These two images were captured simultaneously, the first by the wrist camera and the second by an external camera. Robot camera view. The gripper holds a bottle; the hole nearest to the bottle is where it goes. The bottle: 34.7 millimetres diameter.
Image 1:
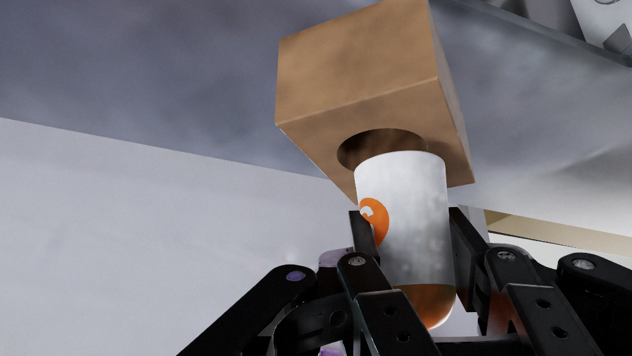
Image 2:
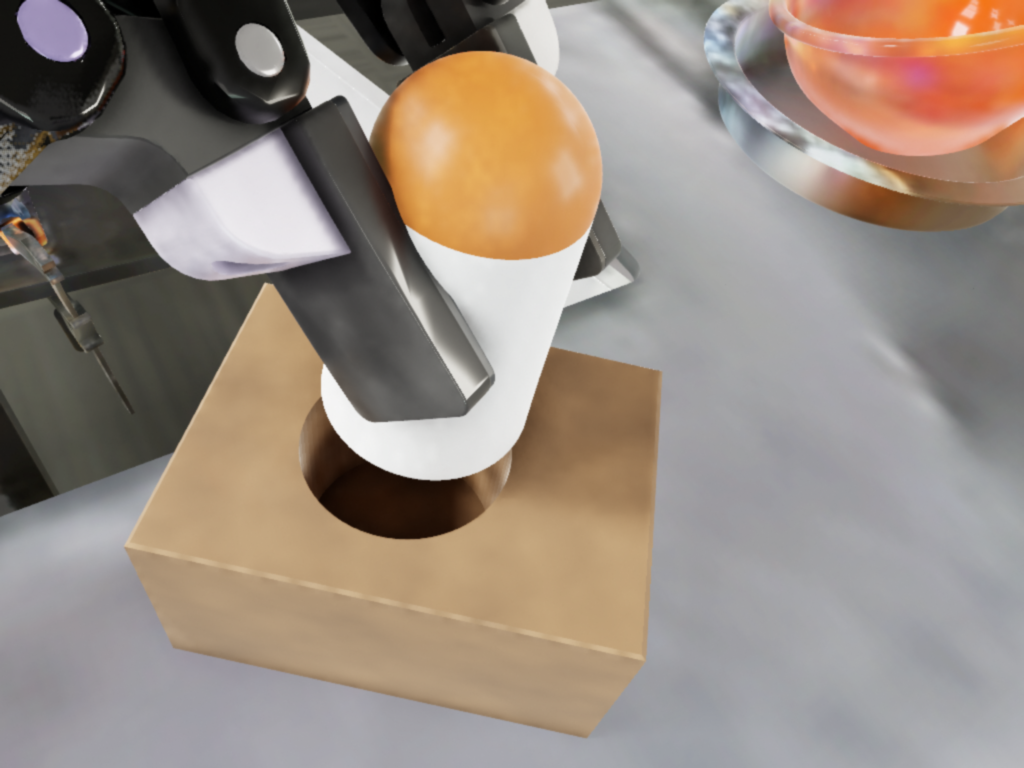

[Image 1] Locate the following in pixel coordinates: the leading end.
[398, 169]
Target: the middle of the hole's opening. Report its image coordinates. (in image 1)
[381, 153]
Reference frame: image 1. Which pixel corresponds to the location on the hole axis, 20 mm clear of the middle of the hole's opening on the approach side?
[385, 199]
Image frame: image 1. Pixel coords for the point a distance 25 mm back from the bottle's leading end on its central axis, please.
[405, 231]
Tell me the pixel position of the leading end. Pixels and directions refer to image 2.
[426, 392]
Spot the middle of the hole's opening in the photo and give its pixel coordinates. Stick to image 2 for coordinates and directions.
[407, 444]
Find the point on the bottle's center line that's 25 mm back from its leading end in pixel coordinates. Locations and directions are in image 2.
[453, 291]
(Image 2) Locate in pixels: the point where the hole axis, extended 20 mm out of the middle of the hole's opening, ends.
[413, 370]
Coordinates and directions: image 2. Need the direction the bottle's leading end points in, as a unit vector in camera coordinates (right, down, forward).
[-0.24, 0.59, 0.77]
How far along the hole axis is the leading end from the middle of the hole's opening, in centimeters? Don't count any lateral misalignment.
0.8 cm
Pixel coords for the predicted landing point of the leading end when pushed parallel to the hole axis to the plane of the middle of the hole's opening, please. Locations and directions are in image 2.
[423, 419]
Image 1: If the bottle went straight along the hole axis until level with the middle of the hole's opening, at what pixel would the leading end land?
[396, 152]
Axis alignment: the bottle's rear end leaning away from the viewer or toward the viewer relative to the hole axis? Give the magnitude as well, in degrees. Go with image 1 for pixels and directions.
6° away
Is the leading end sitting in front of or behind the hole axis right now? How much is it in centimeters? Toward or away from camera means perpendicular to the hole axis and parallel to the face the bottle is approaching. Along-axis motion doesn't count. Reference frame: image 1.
0.0 cm
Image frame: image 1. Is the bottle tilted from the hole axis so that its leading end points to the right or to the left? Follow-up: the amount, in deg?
1° left
